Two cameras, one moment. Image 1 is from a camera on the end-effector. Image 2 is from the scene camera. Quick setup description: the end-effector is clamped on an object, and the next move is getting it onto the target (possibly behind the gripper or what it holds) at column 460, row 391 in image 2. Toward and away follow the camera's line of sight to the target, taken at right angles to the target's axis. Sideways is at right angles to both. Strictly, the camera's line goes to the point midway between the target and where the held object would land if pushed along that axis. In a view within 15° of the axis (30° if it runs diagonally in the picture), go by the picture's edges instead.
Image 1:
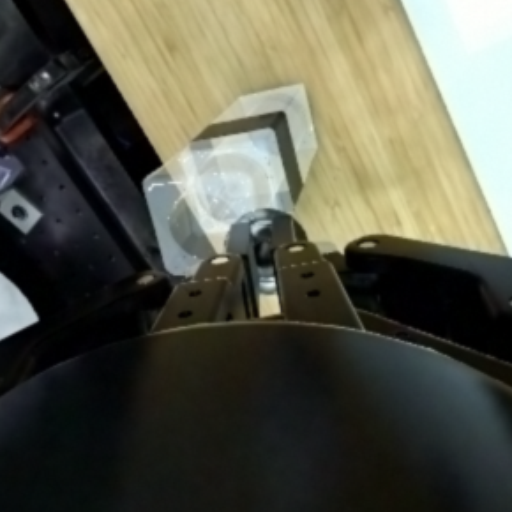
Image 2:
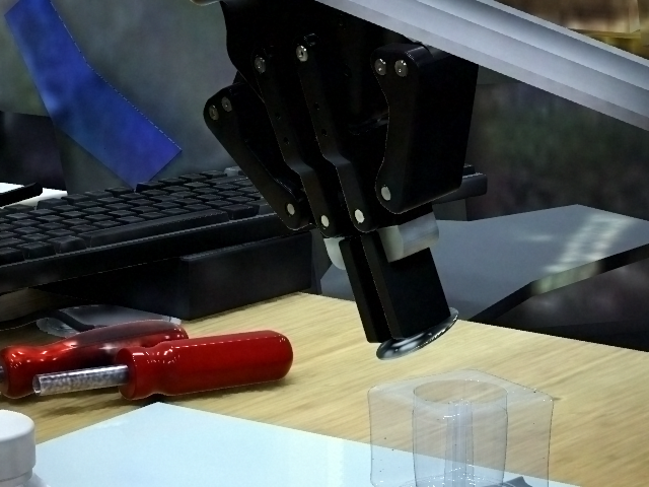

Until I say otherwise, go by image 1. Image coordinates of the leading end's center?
x=266, y=251

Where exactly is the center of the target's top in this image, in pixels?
x=204, y=228

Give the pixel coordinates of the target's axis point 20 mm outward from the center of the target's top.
x=186, y=254

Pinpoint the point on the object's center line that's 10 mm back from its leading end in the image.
x=265, y=254

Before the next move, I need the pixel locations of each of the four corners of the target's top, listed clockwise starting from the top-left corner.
x=138, y=178, x=250, y=172, x=268, y=276, x=165, y=276

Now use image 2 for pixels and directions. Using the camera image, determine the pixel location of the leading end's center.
x=418, y=335

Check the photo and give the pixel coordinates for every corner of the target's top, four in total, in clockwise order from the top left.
x=363, y=386, x=472, y=366, x=558, y=396, x=446, y=418

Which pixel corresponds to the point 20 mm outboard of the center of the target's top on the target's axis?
x=461, y=332

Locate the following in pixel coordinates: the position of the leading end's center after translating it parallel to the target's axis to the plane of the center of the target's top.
x=417, y=371

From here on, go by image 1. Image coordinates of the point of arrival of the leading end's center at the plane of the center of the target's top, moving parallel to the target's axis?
x=273, y=234

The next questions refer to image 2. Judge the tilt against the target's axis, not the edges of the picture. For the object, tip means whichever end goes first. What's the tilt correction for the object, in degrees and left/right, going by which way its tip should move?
28° left

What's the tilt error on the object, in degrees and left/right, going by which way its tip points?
28° right

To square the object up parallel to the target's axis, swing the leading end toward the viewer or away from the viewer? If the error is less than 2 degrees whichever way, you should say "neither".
Toward

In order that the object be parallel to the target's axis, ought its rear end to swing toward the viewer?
No

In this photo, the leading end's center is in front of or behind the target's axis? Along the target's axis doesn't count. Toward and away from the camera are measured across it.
Behind

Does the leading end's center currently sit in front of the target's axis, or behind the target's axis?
Behind
